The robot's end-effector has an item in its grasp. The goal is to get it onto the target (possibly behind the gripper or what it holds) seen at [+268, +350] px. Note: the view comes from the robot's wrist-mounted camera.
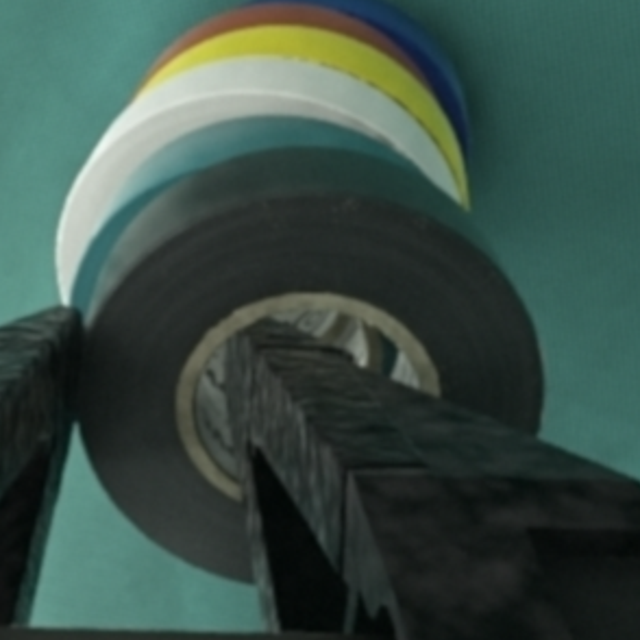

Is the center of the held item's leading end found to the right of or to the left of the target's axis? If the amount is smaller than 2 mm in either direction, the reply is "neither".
right
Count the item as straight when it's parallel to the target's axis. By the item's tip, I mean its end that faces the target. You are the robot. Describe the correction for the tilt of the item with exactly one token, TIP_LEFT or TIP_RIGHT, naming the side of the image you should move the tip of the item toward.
TIP_RIGHT
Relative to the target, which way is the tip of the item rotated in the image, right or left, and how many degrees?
Left, 7.8 degrees
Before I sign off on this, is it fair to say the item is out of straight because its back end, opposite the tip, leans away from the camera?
No
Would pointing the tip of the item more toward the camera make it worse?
No
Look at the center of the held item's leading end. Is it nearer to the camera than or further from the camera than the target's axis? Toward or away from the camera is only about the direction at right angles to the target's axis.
nearer
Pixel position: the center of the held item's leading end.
[298, 343]
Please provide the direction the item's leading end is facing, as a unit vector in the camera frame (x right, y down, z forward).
[0.05, -0.39, 0.92]
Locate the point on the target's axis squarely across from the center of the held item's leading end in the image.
[263, 374]
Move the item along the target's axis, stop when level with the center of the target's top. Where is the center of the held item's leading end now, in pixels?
[302, 319]
